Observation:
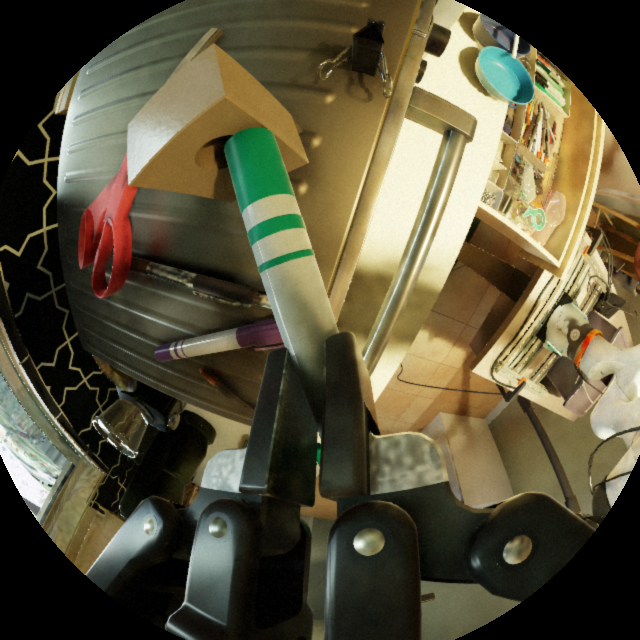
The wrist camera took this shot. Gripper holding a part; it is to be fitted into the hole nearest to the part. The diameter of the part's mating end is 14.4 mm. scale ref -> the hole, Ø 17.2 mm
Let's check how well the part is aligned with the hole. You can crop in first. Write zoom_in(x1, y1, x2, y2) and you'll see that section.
zoom_in(80, 60, 350, 330)
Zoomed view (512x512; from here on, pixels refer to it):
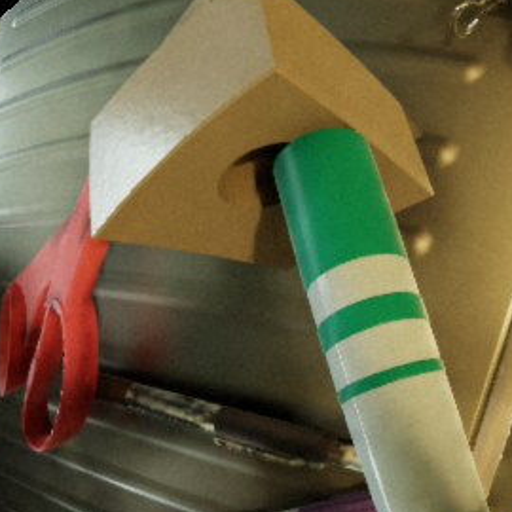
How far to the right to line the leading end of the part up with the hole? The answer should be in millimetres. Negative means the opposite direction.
-7.6
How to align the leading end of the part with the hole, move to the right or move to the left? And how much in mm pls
left, 7.6 mm
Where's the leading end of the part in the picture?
(320, 157)
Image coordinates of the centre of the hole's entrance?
(273, 177)
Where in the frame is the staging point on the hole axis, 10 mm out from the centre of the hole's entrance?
(285, 229)
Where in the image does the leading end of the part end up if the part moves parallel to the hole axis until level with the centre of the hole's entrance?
(320, 155)
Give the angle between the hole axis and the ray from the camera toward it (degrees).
55°
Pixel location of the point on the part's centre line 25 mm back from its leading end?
(364, 299)
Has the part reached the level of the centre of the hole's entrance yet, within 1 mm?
yes
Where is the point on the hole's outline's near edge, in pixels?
(262, 146)
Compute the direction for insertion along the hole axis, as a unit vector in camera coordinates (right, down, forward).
[-0.29, -0.94, -0.17]
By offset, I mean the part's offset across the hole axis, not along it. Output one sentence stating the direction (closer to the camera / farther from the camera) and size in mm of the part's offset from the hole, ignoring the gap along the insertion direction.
The part is 2.1 mm closer to the camera.
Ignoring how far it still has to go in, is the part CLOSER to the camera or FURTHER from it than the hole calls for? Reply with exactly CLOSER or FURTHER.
CLOSER
